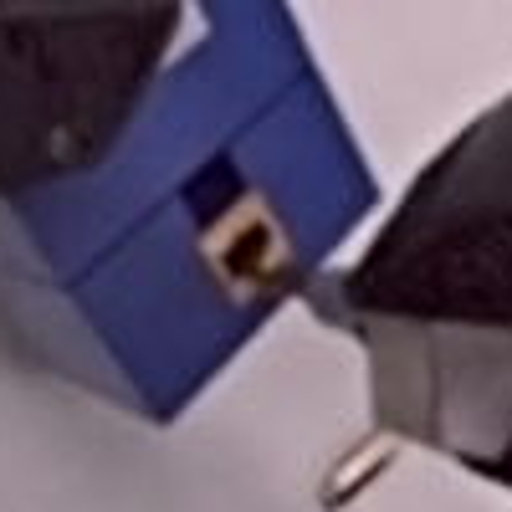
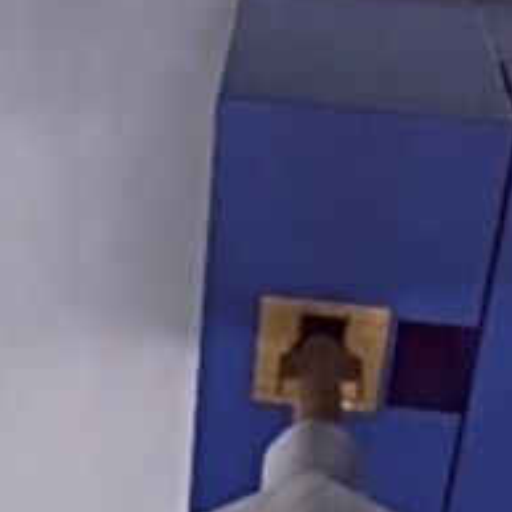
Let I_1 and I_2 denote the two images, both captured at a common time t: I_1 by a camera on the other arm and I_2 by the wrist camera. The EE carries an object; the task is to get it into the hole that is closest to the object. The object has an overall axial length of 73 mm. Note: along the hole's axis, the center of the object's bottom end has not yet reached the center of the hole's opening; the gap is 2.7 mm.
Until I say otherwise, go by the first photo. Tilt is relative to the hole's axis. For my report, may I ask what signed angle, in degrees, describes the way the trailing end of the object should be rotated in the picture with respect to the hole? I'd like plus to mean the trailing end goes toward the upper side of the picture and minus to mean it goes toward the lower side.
+4°

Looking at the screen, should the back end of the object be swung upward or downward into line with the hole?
upward

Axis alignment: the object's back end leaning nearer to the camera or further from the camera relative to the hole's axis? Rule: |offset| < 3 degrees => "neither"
neither

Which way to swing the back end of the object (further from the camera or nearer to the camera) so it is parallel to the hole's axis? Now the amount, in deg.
2 degrees further

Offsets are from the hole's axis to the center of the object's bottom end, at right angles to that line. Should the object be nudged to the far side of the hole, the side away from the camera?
Yes

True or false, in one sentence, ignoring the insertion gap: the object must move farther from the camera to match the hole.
True, it must move farther from the camera.

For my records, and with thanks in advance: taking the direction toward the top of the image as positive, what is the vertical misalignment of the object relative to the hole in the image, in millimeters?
-3 mm

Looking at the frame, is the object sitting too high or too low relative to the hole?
Too low
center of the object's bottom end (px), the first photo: (243, 263)
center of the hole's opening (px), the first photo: (247, 248)
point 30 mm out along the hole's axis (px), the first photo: (346, 270)
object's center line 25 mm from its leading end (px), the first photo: (321, 291)
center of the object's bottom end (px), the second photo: (321, 343)
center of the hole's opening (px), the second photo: (319, 356)
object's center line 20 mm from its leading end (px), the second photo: (317, 426)
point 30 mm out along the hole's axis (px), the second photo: (316, 500)
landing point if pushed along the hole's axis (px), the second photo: (322, 332)
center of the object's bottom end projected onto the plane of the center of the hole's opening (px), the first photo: (235, 261)
